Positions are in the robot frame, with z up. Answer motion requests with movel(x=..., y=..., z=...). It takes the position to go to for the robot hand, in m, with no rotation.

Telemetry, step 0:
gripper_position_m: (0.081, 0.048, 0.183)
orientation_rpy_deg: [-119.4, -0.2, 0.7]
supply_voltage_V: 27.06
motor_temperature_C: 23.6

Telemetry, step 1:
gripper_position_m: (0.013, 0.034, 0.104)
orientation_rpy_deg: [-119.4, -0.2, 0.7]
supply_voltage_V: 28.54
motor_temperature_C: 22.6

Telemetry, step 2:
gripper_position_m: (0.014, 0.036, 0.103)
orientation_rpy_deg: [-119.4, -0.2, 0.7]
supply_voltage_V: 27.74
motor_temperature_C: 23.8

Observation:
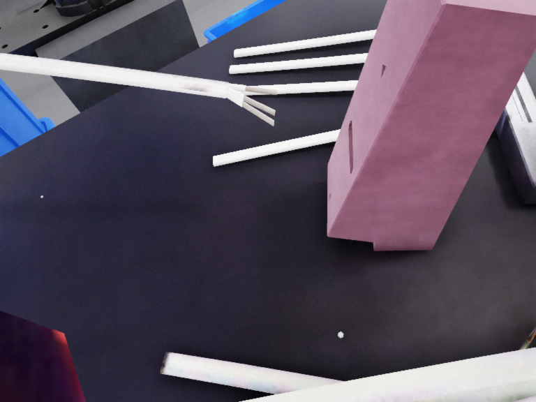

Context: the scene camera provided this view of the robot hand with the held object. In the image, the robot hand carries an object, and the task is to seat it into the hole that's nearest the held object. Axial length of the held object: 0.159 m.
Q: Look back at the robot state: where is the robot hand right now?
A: (0.014, 0.036, 0.103)
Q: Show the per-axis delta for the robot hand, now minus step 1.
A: (0.001, 0.002, -0.001)
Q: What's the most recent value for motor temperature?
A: 23.8 C
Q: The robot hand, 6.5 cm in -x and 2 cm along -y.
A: movel(x=-0.051, y=0.016, z=0.103)
